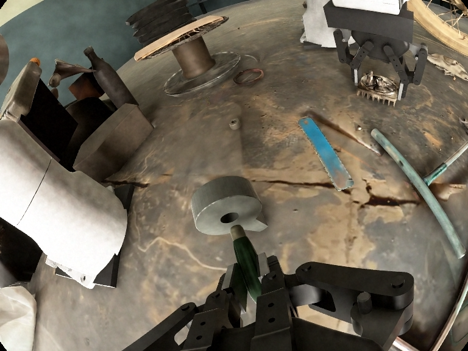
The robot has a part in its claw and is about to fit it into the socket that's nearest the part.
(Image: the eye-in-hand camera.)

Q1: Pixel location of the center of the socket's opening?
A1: (229, 218)
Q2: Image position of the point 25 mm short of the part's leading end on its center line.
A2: (245, 254)
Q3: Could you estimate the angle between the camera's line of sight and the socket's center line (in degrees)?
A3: 60.6°
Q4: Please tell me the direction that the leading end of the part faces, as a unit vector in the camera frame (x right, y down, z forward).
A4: [-0.32, -0.77, 0.55]
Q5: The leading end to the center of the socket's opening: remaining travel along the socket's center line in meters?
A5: 0.008 m
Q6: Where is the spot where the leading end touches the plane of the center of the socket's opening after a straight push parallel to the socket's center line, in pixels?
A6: (232, 218)
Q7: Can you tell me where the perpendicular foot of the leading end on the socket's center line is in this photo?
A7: (232, 225)
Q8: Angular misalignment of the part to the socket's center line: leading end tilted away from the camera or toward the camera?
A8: Toward
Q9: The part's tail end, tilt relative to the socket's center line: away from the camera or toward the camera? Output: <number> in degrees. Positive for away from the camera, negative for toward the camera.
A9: 7.3
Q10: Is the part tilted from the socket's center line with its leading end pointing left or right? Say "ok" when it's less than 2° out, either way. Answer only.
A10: ok
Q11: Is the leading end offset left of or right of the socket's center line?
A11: Right
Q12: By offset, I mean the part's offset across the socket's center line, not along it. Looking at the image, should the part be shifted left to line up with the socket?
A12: Yes
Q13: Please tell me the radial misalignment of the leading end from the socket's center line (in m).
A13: 0.003 m
